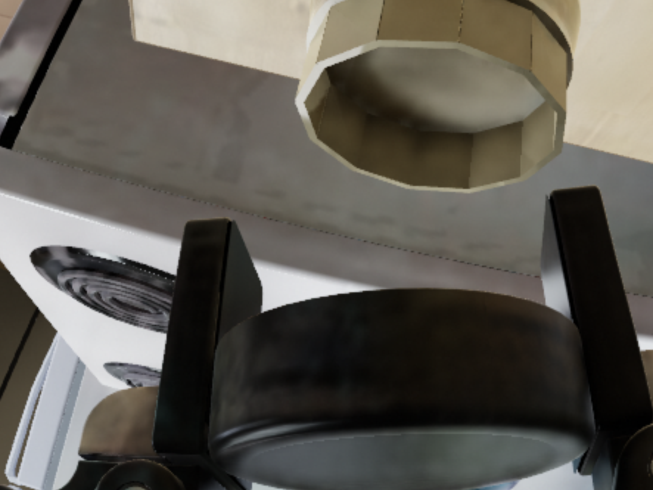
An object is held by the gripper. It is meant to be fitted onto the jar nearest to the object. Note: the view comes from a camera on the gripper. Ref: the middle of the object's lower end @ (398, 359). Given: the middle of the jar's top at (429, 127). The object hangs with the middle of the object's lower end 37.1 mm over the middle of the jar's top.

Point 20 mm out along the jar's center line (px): (413, 244)
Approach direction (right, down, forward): [0.15, -0.81, 0.57]

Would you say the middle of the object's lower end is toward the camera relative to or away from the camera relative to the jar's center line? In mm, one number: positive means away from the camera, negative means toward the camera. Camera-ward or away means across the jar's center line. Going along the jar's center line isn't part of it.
0

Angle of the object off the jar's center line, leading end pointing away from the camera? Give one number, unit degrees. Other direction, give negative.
+6

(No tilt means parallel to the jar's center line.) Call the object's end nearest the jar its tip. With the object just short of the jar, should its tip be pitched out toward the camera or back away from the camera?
Out toward the camera
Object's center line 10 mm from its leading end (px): (401, 430)
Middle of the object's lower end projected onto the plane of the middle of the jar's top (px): (431, 128)
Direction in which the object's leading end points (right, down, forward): [-0.03, -0.75, 0.66]

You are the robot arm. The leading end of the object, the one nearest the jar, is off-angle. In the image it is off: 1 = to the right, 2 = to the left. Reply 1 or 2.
2
